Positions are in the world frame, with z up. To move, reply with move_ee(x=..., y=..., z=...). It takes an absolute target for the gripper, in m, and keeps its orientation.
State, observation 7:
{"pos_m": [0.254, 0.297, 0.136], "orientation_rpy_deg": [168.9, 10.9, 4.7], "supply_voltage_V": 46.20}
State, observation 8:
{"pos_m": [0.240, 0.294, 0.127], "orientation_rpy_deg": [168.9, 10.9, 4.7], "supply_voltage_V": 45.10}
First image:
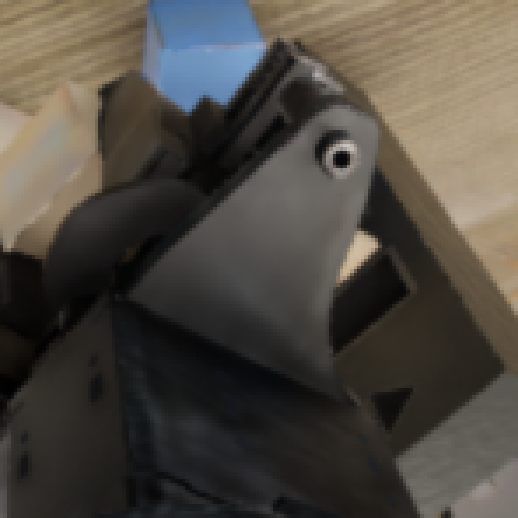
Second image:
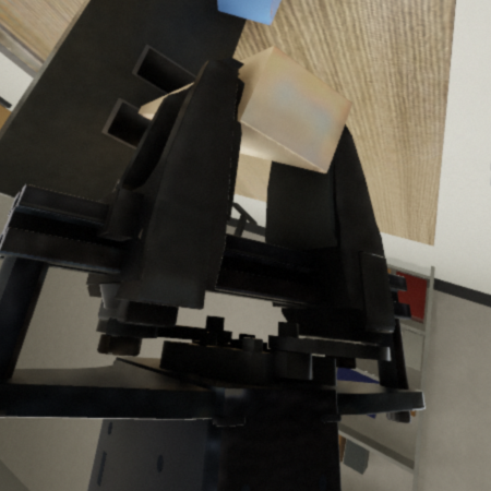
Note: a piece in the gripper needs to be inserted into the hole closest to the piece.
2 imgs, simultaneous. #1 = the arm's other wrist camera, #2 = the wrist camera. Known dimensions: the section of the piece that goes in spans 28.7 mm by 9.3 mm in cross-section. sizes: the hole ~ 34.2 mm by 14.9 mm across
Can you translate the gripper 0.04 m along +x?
move_ee(x=0.280, y=0.294, z=0.127)
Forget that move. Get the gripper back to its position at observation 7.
move_ee(x=0.254, y=0.297, z=0.136)
